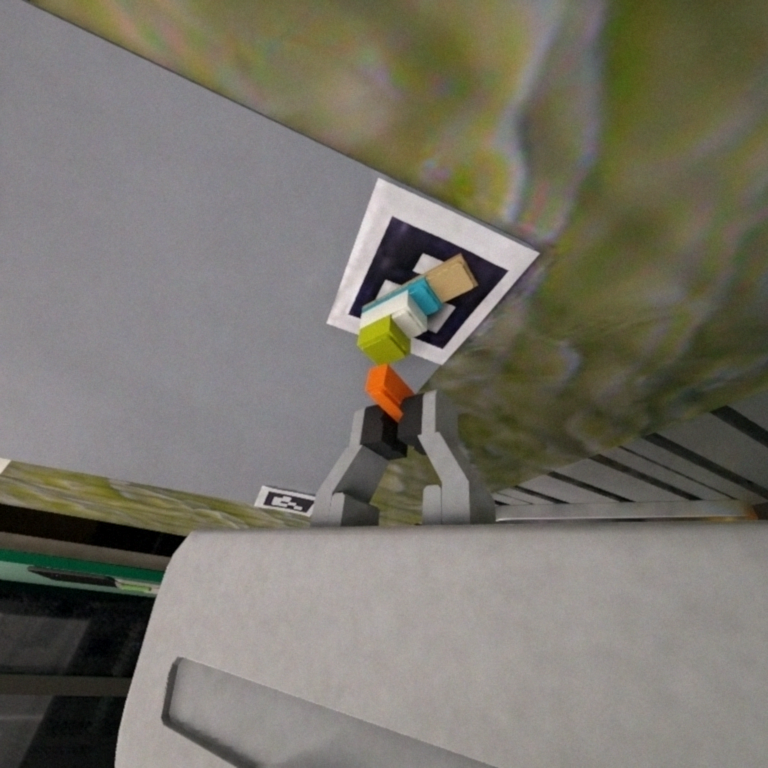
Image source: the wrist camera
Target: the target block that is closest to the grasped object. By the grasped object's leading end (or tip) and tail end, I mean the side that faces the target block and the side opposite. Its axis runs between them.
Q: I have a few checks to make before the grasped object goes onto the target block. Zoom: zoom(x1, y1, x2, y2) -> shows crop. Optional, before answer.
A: zoom(330, 310, 480, 460)
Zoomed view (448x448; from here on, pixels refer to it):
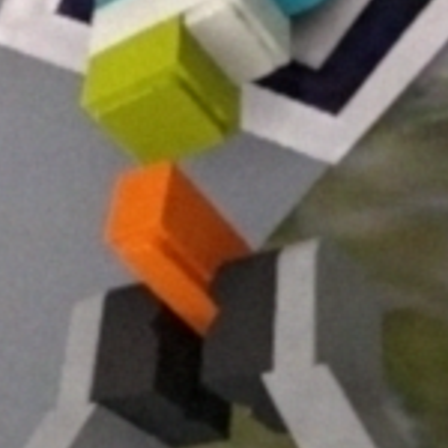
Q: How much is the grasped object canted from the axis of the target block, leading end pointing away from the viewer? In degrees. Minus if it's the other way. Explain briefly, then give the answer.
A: If it were straight, the grasped object would be seen about 53° from end-on
It's seen about 55° from end-on
Its tail end leans 55 - 53 = 2° away from the viewer, so its leading end points toward the viewer
Answer: -2
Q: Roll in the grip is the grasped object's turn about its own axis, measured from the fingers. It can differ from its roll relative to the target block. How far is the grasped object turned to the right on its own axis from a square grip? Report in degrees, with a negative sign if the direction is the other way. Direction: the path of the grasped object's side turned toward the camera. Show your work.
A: Across its leading end, its midline runs from (188, 246) to (239, 233)
Square in the fingers, that would run from (188, 246) to (239, 233)
So it's rolled about 0°
Answer: 0
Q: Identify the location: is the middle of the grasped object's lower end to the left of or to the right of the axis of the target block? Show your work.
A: Leading end at (213, 239), target block at (160, 129)
Gap along the axis ≈ 15.1 mm
Pushed straight on, it lands at (216, 152)
Its miss has a component of 57.5 px to the right
Scale that way ≈ 7.31 px/mm
Offset = 57.5 / 7.31 = 7.9 mm
Answer: Right
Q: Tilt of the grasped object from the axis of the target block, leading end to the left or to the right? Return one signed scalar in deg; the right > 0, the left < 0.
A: 5
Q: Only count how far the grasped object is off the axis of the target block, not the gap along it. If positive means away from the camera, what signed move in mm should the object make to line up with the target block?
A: -4.1 mm
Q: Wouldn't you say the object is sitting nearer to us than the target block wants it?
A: No
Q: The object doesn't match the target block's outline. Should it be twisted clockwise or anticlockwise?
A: anticlockwise
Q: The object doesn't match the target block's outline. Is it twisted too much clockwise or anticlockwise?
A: clockwise
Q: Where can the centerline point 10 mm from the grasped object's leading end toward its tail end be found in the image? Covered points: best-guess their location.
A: (203, 305)
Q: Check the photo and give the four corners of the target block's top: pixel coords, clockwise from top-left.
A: (89, 116), (174, 78), (231, 141), (148, 174)
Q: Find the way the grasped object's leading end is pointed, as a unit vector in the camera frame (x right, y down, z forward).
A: [0.15, -0.80, 0.59]
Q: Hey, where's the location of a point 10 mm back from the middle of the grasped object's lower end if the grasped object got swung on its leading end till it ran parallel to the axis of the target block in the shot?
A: (210, 304)
